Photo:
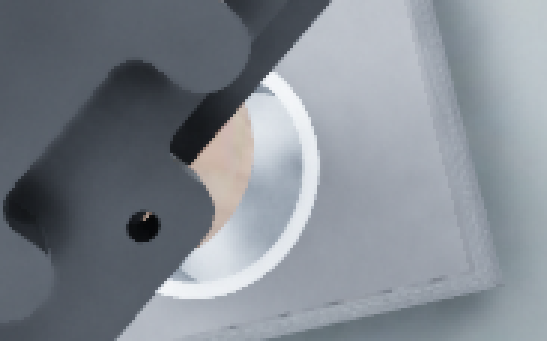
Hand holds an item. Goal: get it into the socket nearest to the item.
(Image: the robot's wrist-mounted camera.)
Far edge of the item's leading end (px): (63, 119)
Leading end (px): (150, 154)
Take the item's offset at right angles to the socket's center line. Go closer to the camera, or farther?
Closer.
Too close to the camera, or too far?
Too far.
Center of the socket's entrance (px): (197, 172)
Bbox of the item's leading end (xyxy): [54, 47, 254, 264]
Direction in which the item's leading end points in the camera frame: [0.41, 0.19, 0.89]
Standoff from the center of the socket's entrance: 17.9 mm
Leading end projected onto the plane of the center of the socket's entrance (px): (187, 169)
